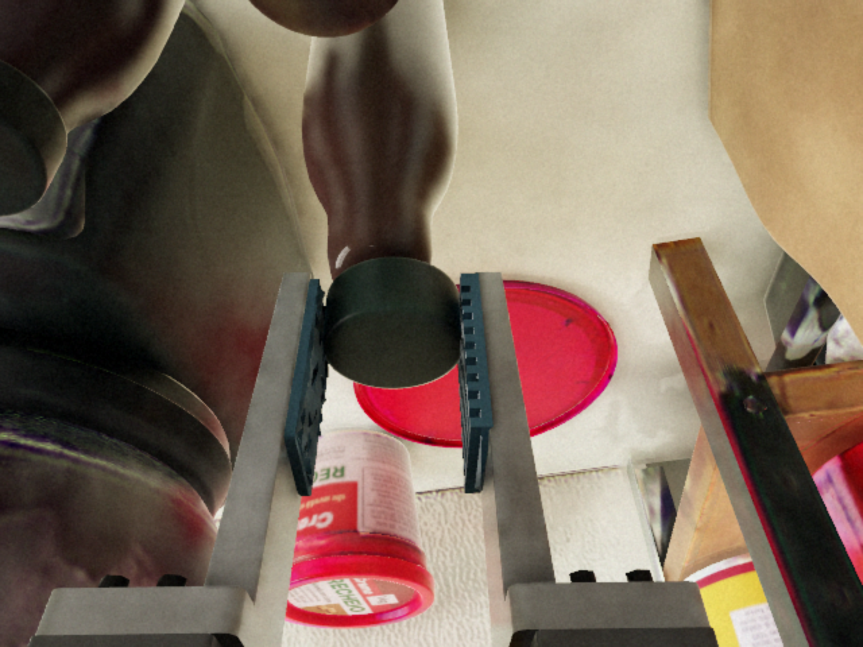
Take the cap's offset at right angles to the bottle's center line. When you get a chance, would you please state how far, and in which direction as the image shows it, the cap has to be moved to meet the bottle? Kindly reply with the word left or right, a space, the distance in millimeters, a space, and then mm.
left 3.2 mm
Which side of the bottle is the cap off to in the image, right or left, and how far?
Right, 3.2 mm
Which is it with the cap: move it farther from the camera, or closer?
Move it farther from the camera, 3.5 mm.
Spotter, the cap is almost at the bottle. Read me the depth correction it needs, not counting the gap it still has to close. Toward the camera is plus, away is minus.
-3.5 mm
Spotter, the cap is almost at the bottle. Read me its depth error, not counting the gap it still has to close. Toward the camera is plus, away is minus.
+3.5 mm
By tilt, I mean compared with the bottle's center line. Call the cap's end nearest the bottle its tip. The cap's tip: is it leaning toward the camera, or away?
toward
